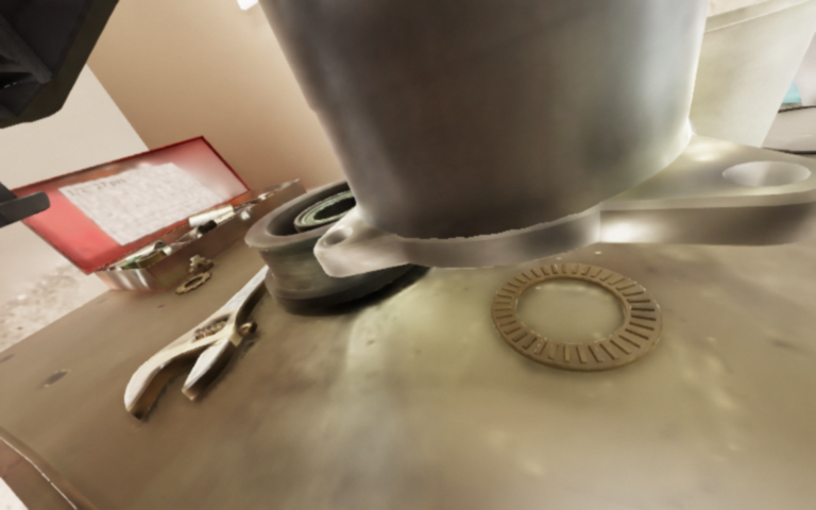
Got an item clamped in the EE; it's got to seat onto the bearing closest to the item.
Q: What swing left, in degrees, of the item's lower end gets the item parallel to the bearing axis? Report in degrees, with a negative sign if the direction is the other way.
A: 1
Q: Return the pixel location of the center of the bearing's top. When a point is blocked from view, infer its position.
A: [565, 303]
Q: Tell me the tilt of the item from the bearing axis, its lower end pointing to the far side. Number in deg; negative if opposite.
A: 4
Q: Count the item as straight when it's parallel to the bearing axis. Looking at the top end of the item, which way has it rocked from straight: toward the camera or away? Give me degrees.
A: Toward the camera, 4°
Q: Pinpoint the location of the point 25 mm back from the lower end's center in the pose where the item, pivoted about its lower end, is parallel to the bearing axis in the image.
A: [492, 116]
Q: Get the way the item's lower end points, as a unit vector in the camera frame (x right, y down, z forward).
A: [0.32, 0.79, 0.52]
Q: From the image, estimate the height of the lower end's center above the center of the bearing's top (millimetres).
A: 57.7 mm
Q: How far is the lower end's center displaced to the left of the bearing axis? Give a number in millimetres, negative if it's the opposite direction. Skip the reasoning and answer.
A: 20.8
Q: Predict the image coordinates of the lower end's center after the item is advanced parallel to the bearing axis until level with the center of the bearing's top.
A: [516, 284]
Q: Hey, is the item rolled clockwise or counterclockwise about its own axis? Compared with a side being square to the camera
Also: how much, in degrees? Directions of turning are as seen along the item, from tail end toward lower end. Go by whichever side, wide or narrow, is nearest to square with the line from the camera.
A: clockwise, 5 deg
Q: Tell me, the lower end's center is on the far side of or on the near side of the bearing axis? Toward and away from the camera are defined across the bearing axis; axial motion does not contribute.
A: far side
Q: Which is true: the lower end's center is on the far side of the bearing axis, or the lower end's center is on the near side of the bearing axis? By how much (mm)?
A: far side, 15.0 mm
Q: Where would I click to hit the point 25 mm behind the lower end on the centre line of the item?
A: [491, 117]
